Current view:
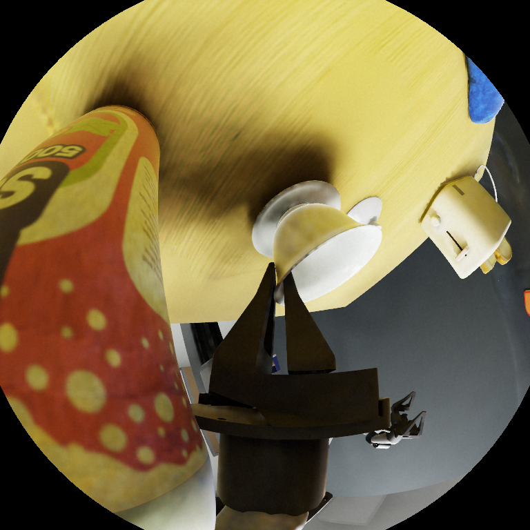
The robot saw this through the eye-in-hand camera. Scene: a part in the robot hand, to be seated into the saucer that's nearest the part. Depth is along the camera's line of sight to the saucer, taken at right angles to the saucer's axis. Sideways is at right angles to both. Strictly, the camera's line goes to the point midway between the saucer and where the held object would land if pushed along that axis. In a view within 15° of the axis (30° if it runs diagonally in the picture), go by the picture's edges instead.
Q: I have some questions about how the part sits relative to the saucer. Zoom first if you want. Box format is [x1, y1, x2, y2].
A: [170, 100, 380, 310]
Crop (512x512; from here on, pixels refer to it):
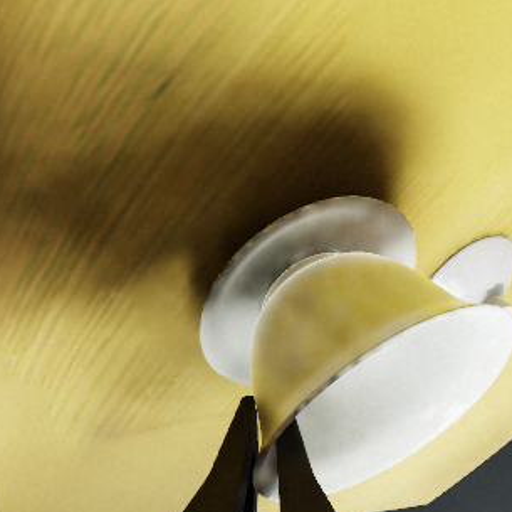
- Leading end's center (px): (310, 295)
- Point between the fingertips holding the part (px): (266, 406)
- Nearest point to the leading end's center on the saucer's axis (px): (328, 318)
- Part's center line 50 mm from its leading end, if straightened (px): (391, 413)

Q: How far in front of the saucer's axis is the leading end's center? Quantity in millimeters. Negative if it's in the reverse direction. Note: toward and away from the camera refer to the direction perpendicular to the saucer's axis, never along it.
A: +17.5

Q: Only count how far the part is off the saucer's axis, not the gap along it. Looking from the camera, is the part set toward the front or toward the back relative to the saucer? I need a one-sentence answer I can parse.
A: It is set toward the front.
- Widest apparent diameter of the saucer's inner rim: 226 px
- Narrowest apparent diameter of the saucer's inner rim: 137 px
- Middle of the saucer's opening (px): (317, 303)

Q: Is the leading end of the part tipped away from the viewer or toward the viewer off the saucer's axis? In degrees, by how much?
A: Toward, 1°
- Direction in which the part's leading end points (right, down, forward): [-0.38, -0.78, 0.50]
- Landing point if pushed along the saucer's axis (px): (299, 280)
